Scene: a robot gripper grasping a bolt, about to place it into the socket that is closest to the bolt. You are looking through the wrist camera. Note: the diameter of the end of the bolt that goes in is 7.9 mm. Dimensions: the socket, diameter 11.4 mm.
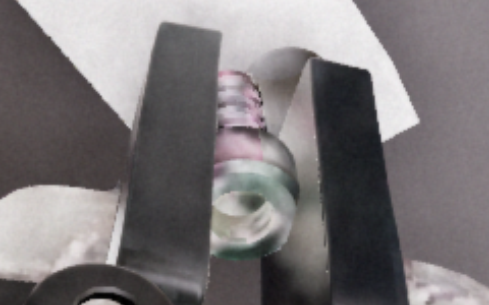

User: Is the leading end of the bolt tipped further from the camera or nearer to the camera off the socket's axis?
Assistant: Further
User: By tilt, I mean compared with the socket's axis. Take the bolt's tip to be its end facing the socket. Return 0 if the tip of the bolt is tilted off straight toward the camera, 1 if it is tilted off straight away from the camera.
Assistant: 1
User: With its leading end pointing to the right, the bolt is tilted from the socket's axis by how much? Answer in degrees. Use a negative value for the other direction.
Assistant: +1
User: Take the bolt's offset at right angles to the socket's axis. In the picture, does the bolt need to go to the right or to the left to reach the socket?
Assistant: It needs to go to the right.
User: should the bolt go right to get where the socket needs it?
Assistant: yes
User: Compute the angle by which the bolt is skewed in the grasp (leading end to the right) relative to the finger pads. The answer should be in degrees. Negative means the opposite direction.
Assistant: -2
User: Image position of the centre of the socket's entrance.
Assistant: (287,86)
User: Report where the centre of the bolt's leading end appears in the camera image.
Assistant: (229,97)
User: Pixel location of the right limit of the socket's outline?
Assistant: (333,78)
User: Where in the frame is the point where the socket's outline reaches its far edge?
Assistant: (293,124)
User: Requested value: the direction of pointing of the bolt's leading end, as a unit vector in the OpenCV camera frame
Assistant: [0.01, -0.48, 0.88]
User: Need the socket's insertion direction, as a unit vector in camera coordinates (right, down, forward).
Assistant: [-0.02, -0.52, 0.85]
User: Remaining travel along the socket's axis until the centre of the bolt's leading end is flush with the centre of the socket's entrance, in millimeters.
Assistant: 1.0 mm
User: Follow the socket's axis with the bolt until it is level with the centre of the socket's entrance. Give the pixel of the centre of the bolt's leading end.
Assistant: (229,93)
